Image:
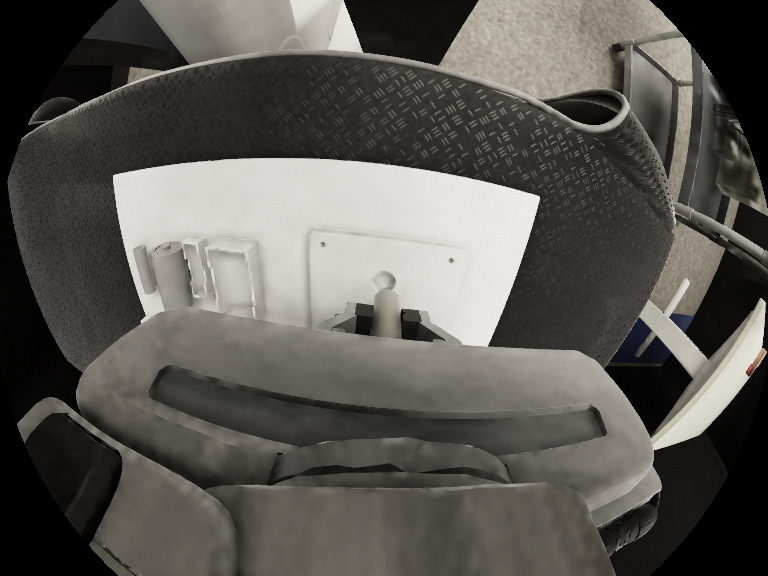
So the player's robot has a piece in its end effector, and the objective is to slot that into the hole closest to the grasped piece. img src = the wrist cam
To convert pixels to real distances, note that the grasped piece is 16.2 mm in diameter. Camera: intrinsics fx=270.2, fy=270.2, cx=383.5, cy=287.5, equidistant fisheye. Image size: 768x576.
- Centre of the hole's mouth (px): [383, 282]
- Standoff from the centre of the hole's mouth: 29.4 mm
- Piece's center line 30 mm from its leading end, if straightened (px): [384, 330]
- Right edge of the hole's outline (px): [395, 282]
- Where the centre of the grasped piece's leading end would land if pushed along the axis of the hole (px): [387, 278]
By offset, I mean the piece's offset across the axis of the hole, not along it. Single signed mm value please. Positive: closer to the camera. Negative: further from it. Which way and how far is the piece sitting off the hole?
3.4
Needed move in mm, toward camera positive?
-3.4 mm
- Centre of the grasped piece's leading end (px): [386, 300]
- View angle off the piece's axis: 32 deg
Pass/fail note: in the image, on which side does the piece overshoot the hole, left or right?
Right
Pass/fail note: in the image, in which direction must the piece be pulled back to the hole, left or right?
Left
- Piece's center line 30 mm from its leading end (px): [385, 330]
